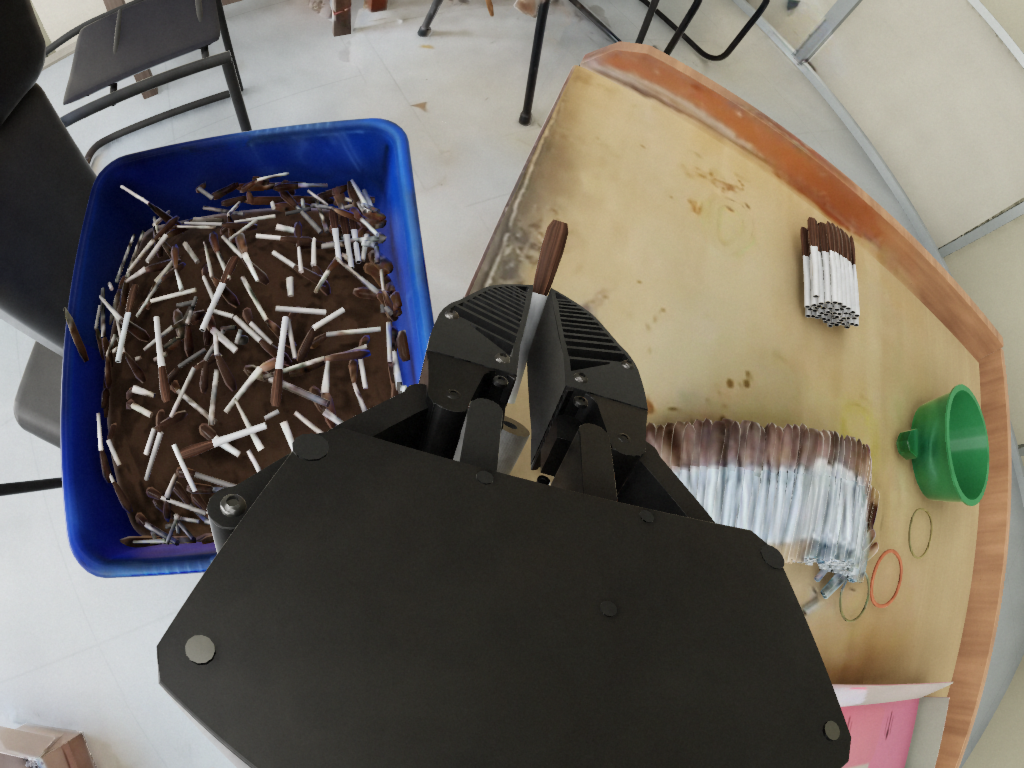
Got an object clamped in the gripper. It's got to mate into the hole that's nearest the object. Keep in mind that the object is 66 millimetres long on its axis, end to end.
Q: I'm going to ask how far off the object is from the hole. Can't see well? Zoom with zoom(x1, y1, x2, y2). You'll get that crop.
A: zoom(440, 320, 580, 460)
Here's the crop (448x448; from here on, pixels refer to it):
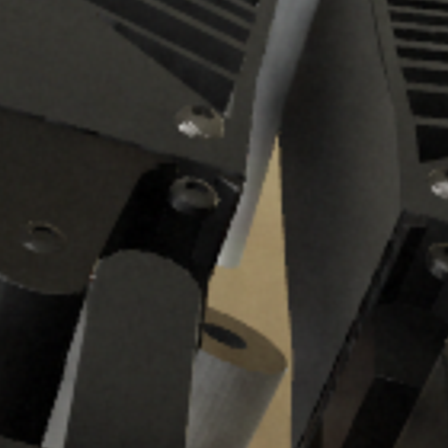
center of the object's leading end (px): [219, 260]
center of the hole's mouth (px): [224, 336]
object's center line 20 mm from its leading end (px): [268, 91]
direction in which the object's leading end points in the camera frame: [-0.26, 0.93, 0.24]
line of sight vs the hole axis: 72°
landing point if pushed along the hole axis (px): [186, 329]
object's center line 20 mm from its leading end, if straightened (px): [296, 102]
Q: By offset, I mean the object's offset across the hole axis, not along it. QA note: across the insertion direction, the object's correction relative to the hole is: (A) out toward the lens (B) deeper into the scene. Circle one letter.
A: B
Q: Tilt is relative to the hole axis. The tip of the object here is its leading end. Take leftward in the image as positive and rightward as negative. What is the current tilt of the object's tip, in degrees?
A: -10°
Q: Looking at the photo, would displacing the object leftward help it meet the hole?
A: No
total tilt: 10°
